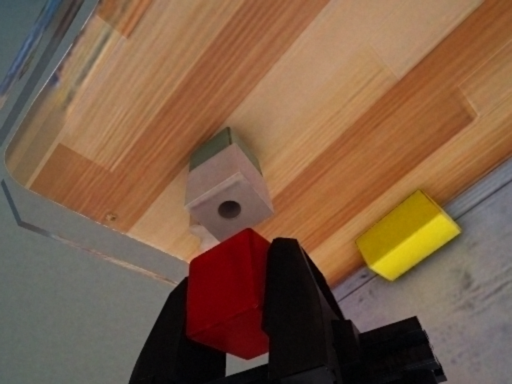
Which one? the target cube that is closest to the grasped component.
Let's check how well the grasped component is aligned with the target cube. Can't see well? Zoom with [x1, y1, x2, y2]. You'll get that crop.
[120, 114, 390, 384]
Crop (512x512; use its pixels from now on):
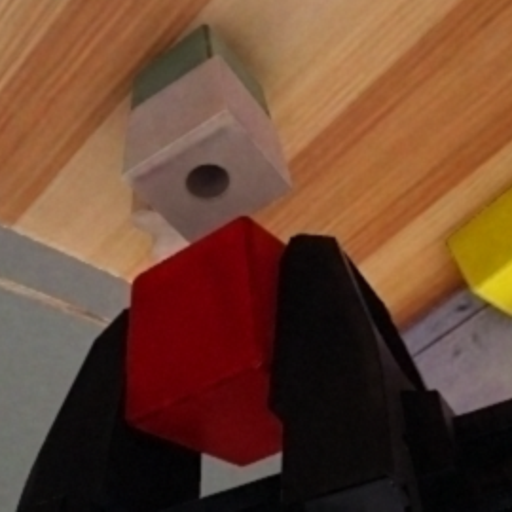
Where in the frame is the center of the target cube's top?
(209, 185)
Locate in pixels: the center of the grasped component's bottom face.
(236, 277)
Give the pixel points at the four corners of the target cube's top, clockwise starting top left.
(117, 178), (227, 108), (296, 191), (194, 250)
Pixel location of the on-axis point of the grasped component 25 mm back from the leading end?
(246, 400)
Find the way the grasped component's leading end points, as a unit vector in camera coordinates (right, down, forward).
[-0.09, -0.69, 0.72]
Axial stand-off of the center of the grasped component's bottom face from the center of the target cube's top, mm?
29.2 mm
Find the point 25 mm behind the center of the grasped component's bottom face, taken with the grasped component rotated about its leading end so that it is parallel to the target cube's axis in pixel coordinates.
(252, 387)
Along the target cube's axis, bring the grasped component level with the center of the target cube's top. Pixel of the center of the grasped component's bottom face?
(224, 186)
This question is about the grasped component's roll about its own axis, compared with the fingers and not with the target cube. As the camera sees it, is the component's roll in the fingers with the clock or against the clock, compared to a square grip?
against the clock
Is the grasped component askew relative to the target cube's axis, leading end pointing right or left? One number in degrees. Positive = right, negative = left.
3
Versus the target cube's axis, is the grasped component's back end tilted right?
no
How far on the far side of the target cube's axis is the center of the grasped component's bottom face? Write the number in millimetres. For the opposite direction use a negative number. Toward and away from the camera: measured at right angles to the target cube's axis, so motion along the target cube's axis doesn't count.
1.1
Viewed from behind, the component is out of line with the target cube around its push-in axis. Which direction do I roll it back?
Clockwise
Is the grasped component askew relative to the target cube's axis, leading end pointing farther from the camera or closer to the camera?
closer
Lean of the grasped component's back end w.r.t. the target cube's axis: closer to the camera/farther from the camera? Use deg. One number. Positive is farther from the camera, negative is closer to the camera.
9
